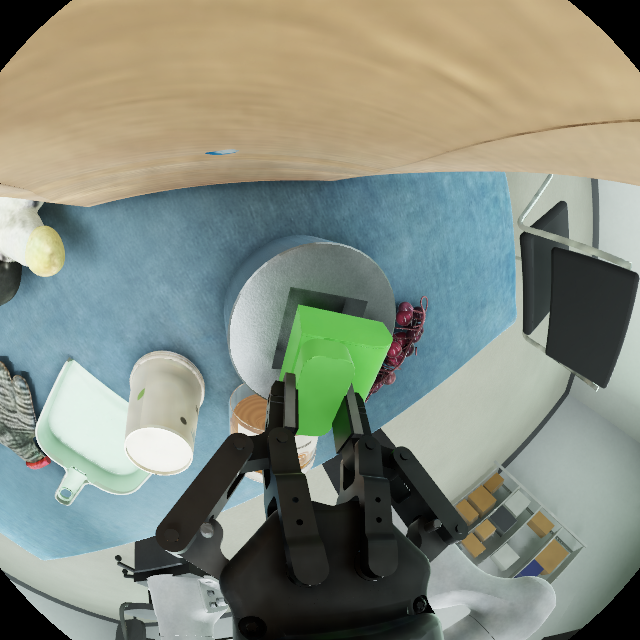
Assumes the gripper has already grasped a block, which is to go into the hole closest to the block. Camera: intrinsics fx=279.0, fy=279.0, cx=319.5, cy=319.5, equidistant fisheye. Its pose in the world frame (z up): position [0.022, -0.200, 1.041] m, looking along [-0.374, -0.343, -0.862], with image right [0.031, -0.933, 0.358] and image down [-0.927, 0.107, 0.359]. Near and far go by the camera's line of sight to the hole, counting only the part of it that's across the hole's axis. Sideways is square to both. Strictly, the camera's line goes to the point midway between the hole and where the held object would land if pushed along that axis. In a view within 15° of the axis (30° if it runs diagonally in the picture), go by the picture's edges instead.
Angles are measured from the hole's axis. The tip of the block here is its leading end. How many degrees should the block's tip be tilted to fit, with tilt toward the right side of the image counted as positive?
-14°
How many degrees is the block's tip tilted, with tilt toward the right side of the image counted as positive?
14°
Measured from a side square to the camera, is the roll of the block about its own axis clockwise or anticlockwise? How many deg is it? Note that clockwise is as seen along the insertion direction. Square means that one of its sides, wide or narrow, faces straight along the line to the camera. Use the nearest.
30° clockwise
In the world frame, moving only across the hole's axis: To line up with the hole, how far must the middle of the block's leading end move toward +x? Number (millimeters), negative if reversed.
+8.1
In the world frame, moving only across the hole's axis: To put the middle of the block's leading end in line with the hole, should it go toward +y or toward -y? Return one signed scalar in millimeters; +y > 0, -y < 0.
+2.5
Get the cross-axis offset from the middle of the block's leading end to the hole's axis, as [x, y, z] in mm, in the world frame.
[8.1, 2.5, 0.0]
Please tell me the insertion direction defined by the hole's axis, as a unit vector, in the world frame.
[0.00, 0.00, -1.00]
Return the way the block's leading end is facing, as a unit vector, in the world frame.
[0.07, -0.24, -0.97]
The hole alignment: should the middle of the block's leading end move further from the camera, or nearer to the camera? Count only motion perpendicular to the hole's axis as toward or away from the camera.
Nearer
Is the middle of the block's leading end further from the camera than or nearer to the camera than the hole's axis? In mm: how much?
7.9 mm further
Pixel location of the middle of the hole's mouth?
(320, 334)
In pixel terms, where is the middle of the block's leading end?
(329, 351)
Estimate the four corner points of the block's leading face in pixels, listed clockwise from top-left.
(298, 304), (382, 322), (354, 388), (279, 378)
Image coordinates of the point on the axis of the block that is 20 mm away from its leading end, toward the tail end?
(334, 367)
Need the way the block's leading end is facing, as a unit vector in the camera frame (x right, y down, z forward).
[-0.12, -0.44, 0.89]
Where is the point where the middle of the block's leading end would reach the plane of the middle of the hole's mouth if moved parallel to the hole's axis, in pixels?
(323, 343)
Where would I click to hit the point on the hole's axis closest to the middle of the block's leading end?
(326, 341)
